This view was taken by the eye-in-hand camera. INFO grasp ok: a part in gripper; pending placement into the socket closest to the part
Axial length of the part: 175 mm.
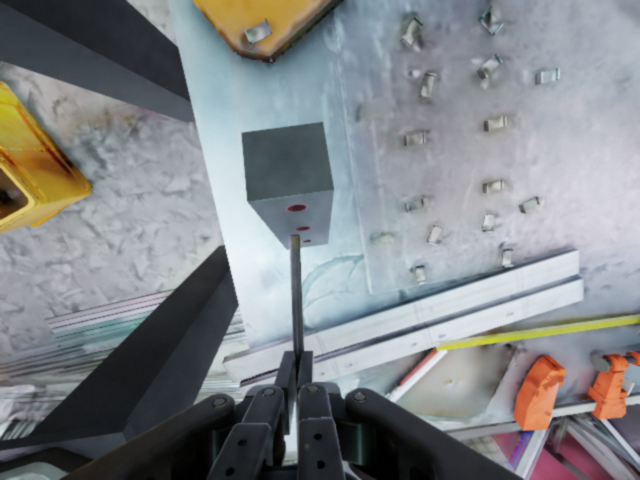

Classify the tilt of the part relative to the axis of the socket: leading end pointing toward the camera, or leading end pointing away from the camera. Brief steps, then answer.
If it were straight, the part would be seen about 76° from end-on
It's seen about 90° from end-on
Its back end leans 90 - 76 = 14° away from the camera, so its leading end points toward the camera
Answer: Toward
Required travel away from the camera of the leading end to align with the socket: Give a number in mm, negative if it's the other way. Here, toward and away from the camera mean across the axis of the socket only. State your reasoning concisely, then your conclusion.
Leading end at (294, 234), socket at (303, 228)
Gap along the axis ≈ 2.9 mm
Pushed straight in, it lands at (293, 229)
Its miss has a component of 0.3 px toward the camera
Scale that way ≈ 0.46 px/mm
Offset = 0.3 / 0.46 = 0.7 mm
Answer: 0.7
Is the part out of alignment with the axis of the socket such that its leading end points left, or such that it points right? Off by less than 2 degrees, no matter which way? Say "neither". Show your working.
Leading end at (294, 234)
50 mm back along its center line: (297, 322)
If it were straight, that would be at (305, 326)
The difference has a component of 8.4 px left
At about 1.84 px/mm, that's 8.4 / 1.84 = 4.6 mm
Its back end leans asin(4.6 / 50) = 5° that way, so its leading end points right
Answer: Right
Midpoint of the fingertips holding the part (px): (299, 367)
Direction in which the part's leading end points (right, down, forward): [-0.03, -1.00, -0.03]
